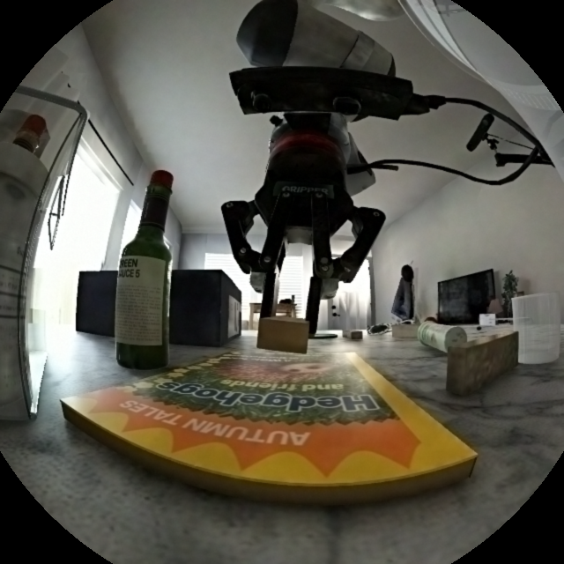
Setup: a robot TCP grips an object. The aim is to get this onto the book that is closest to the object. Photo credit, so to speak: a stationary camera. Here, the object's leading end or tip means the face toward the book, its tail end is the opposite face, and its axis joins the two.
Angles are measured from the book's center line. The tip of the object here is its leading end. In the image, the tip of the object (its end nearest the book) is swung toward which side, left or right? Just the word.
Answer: left
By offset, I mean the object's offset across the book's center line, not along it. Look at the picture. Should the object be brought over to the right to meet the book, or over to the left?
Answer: left
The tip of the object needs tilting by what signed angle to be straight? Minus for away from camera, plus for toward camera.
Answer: +2.4°
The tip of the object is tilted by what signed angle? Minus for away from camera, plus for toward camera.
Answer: -2.4°
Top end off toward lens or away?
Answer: toward
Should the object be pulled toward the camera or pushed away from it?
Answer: pulled
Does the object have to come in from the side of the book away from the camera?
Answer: Yes
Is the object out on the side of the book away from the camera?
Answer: Yes
